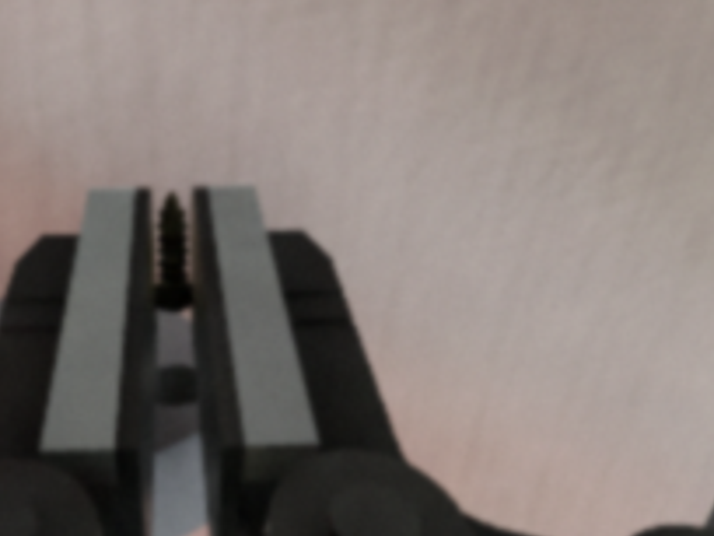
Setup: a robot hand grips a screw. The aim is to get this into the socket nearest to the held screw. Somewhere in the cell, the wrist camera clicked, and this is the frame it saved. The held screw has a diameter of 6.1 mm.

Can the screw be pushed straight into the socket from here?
No. Tilt the screw's back end 4° further from the camera, pivoting on its leading end. Move the screw 5 mm further from the camera. Then slide it straight in.
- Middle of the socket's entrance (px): (175, 384)
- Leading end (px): (173, 303)
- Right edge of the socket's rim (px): (211, 384)
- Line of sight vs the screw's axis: 58°
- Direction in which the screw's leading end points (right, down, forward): [0.01, 0.86, 0.51]
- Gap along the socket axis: 16 mm
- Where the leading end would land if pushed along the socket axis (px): (174, 408)
